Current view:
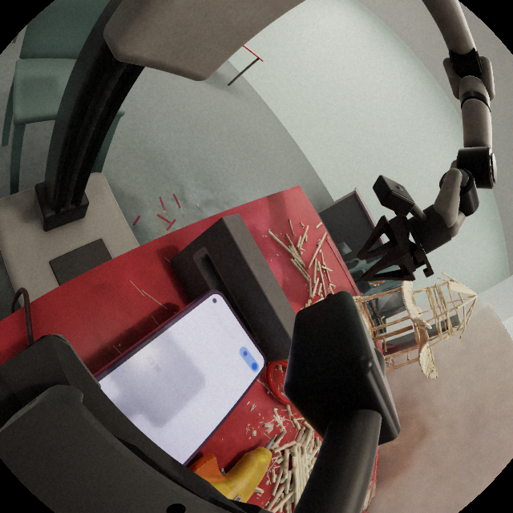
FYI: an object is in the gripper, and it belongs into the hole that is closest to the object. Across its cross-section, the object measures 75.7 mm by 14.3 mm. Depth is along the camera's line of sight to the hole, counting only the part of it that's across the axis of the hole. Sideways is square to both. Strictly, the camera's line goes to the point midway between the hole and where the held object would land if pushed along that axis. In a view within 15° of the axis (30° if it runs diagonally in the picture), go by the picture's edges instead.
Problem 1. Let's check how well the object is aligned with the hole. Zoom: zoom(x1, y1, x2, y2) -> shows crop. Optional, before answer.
zoom(80, 210, 340, 470)
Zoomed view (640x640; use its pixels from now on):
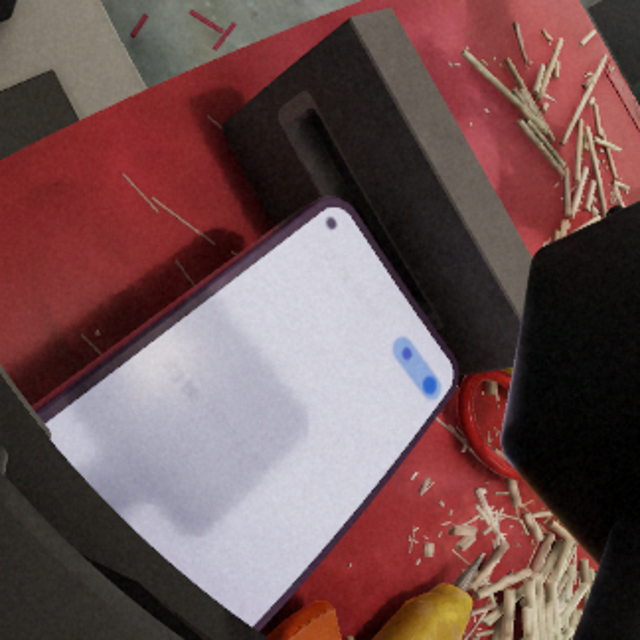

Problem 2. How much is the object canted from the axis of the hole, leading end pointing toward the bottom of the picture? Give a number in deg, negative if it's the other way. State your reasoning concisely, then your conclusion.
Leading end at [394, 288]
50 mm back along its center line: [289, 395]
If it were straight, that would be at [289, 383]
The difference has a component of 10.7 px toward the bottom of the picture
At about 3.81 px/mm, that's 10.7 / 3.81 = 2.8 mm
Its rear end leans asin(2.8 / 50) = 3° that way, so its leading end points toward the top of the picture
Answer: -3

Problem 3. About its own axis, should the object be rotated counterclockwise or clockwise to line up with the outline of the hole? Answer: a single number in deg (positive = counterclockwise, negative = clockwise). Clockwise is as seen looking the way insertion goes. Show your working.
Across its leading end, its midline runs from [336, 202] to [447, 364]
Matched to the hole, that would run from [335, 202] to [449, 364]
So it's rolled about 1° clockwise
Answer: 1

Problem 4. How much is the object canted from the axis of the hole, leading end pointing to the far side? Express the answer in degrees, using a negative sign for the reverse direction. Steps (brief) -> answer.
If it were straight, the object would be seen about 49° from end-on
It's seen about 55° from end-on
Its rear end leans 55 - 49 = 6° to the far side, so its leading end points to the near side
Answer: -6
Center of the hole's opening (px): [357, 220]
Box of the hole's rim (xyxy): [284, 105, 434, 322]
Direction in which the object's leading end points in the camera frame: [0.51, -0.38, 0.77]
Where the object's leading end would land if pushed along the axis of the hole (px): [406, 277]
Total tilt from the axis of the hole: 7°
